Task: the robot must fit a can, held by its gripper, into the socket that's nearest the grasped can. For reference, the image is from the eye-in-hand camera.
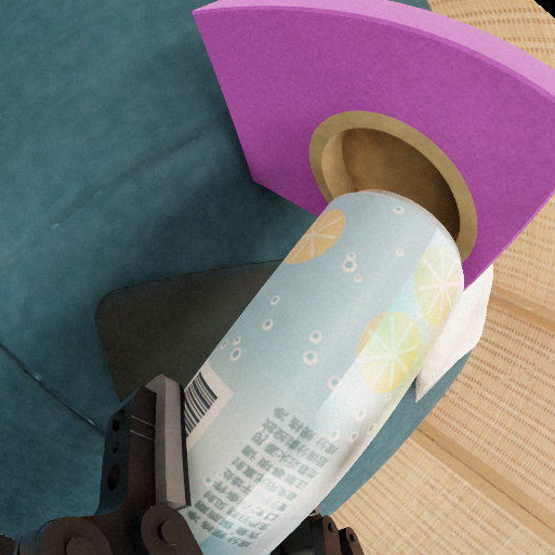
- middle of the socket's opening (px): (385, 199)
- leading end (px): (400, 241)
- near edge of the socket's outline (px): (419, 150)
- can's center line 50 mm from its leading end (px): (320, 354)
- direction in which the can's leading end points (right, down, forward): [0.62, -0.79, 0.06]
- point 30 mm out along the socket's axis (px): (339, 249)
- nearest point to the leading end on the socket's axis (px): (369, 217)
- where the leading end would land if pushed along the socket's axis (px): (415, 222)

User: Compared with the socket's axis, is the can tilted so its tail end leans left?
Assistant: no

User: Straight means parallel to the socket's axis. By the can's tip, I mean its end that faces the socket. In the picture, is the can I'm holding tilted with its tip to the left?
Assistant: Yes

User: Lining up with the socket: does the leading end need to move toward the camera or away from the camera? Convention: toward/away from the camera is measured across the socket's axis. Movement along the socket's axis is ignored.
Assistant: away
